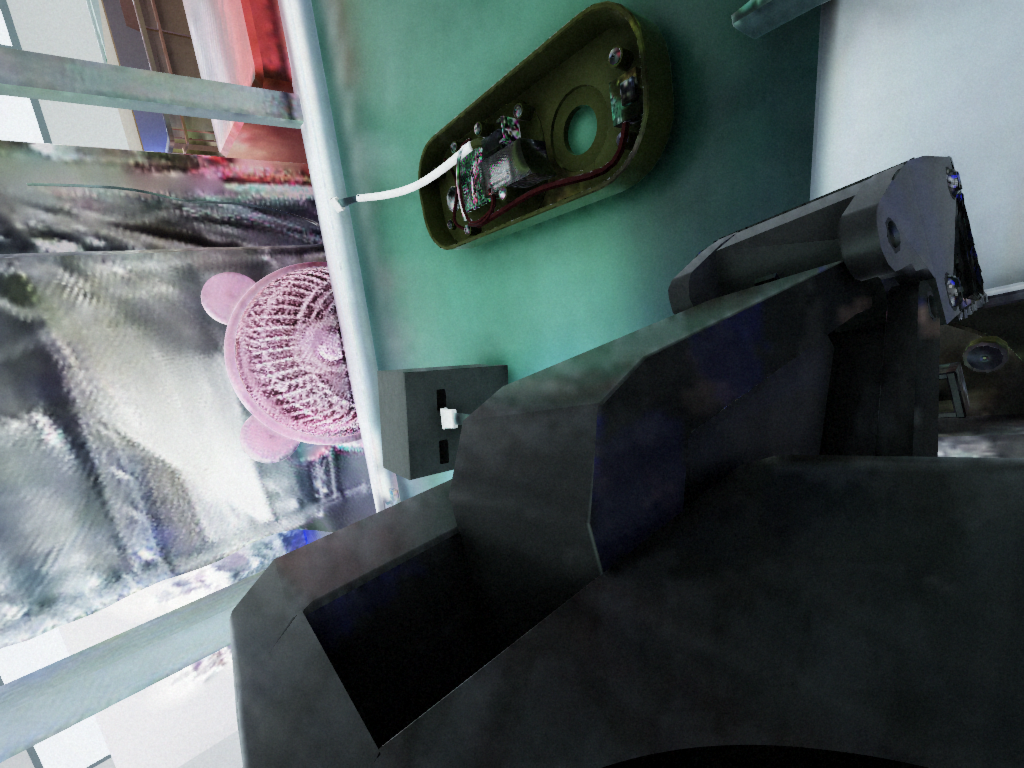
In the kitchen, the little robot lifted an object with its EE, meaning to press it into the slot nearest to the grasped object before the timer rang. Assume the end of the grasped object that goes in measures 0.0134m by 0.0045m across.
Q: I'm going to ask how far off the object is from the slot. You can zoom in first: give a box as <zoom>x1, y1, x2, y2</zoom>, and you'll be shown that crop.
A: <zoom>380, 370, 480, 470</zoom>
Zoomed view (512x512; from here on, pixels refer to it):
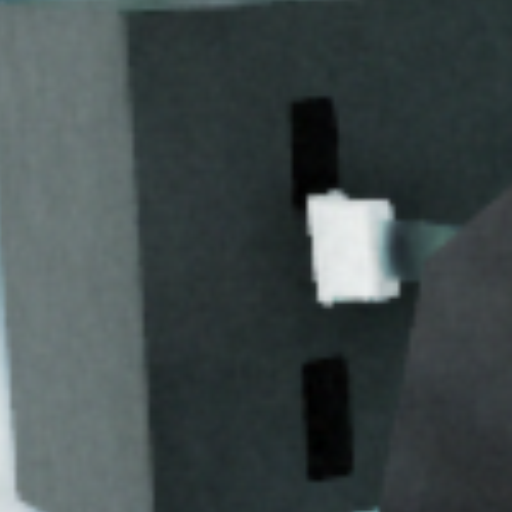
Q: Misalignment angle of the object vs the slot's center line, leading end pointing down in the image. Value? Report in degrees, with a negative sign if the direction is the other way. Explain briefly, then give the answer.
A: Leading end at [323, 248]
20 mm back along its center line: [408, 237]
If it were straight, that would be at [411, 267]
The difference has a component of 29.4 px up in the image
At about 8.65 px/mm, that's 29.4 / 8.65 = 3.4 mm
Its rear end leans asin(3.4 / 20) = 10° that way, so its leading end points down in the image
Answer: 10
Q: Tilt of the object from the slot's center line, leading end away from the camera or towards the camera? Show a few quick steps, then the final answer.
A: Leading end at [323, 248]
20 mm back along its center line: [408, 237]
If it were straight, that would be at [411, 267]
The difference has a component of 6.9 px towards the camera
At about 7.23 px/mm, that's 6.9 / 7.23 = 1.0 mm
Its rear end leans asin(1.0 / 20) = 3° that way, so its leading end points away from the camera
Answer: away
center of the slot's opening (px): [315, 160]
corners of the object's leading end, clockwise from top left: [300, 198], [329, 193], [346, 298], [317, 304]
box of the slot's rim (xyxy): [288, 96, 341, 225]
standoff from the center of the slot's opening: 7.3 mm
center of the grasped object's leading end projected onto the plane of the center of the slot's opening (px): [293, 242]
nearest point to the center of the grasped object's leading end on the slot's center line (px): [345, 165]
